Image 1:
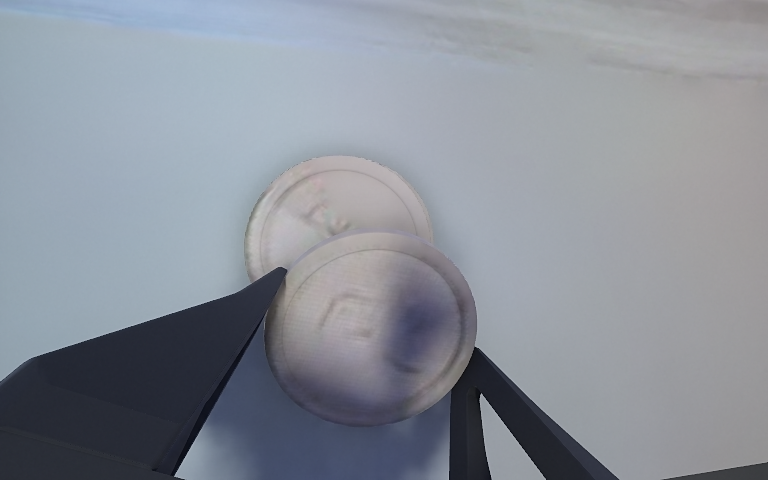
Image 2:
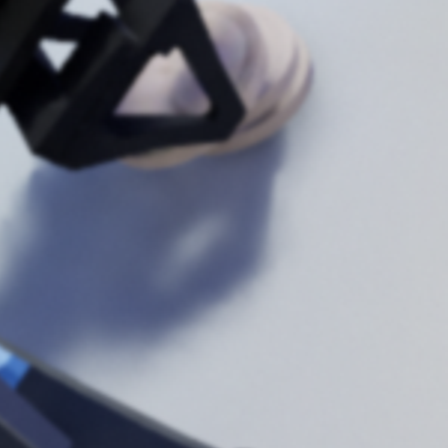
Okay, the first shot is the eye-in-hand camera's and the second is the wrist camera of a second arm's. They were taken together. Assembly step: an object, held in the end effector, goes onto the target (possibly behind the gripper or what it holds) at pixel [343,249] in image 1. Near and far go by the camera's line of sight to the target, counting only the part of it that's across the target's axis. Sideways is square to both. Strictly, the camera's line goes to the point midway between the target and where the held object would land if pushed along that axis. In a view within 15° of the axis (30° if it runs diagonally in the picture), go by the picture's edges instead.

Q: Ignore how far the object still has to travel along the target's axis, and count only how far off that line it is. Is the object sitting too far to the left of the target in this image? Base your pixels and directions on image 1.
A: No
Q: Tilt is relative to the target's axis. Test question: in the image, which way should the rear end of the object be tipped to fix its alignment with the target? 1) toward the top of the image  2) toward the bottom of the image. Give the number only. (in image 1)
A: 1
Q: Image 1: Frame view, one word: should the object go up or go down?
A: up
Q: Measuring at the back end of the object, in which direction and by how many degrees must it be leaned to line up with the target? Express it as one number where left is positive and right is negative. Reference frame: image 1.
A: -4°
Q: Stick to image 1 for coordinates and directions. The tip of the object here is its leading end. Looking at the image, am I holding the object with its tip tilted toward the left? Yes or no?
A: No
